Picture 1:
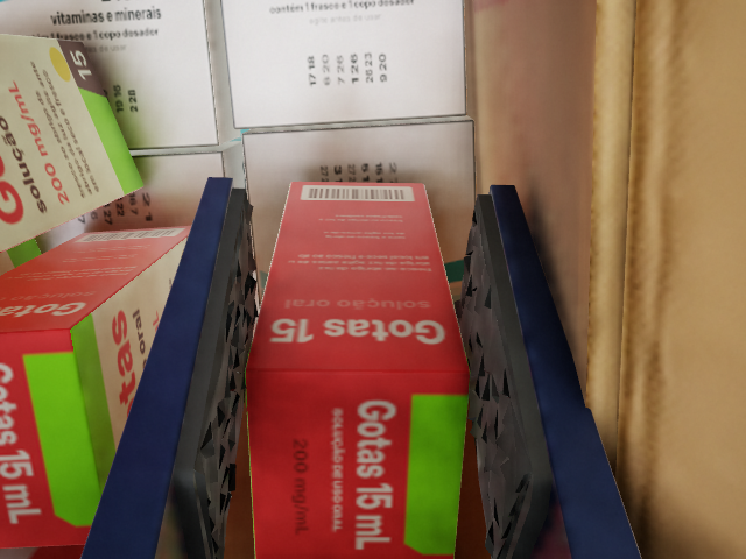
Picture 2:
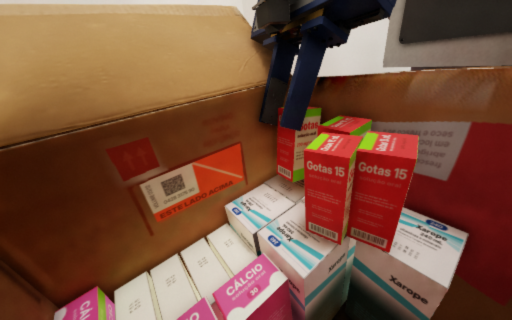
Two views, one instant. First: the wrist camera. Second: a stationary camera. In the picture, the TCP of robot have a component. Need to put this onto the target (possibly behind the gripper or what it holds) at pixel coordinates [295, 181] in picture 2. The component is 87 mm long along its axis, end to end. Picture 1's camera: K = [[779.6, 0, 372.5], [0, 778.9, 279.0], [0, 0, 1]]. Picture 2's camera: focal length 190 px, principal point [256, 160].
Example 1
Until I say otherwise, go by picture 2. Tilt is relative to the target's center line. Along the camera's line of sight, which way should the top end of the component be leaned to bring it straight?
Toward the camera

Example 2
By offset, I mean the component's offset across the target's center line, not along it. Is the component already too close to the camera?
Yes

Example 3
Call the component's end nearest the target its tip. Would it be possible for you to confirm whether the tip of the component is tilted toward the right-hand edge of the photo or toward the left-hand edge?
It is tilted toward the left-hand edge.

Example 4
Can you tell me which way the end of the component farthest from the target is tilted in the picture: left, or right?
Right

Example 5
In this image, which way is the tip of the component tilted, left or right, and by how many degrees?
Left, 6 degrees

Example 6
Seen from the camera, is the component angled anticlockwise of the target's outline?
No

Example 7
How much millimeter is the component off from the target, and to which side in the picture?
1 mm to the right

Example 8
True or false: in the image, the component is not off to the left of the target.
True

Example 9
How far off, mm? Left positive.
-1 mm
